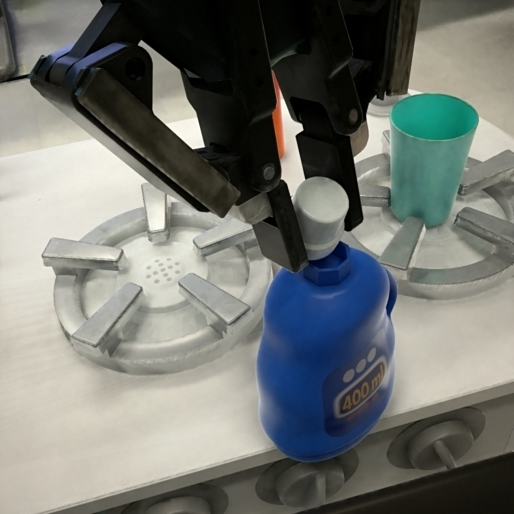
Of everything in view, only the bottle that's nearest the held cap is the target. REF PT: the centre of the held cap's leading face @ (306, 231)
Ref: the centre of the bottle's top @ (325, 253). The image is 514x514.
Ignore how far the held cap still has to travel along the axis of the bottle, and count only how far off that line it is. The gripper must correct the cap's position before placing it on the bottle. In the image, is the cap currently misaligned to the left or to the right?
To the left
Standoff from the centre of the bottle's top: 7.8 mm
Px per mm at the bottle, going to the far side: 1.8
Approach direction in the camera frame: [0.07, 0.71, 0.70]
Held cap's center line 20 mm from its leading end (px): (320, 203)
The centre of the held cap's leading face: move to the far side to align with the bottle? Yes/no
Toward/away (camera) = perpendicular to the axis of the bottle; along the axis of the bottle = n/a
No
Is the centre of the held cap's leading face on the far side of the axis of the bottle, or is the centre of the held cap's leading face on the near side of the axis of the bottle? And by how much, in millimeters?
Far side, 4.4 mm
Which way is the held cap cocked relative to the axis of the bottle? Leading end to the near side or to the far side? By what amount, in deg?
Far side, 17 deg
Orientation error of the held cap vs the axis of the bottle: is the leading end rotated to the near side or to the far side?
Far side
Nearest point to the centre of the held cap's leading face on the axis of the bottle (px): (325, 239)
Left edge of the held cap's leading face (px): (274, 227)
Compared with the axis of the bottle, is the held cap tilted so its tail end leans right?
Yes
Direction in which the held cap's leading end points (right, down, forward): [-0.19, 0.46, 0.87]
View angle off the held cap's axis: 33 deg
